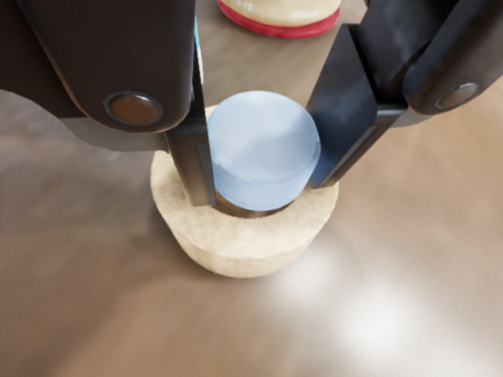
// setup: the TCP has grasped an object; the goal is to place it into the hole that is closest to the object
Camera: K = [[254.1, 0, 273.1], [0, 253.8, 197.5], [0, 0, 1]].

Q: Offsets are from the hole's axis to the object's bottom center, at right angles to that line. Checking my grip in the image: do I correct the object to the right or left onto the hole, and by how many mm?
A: Left, 3.0 mm

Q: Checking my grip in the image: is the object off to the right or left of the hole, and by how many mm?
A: Right, 3.0 mm

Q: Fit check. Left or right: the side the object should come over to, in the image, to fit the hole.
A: Left

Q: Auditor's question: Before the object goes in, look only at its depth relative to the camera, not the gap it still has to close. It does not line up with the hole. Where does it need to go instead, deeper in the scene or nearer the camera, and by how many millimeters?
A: Deeper in the scene, 0.7 mm

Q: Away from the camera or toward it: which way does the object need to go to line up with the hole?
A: away

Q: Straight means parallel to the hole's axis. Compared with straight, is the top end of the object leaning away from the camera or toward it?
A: Toward

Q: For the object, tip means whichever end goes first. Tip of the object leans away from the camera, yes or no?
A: Yes
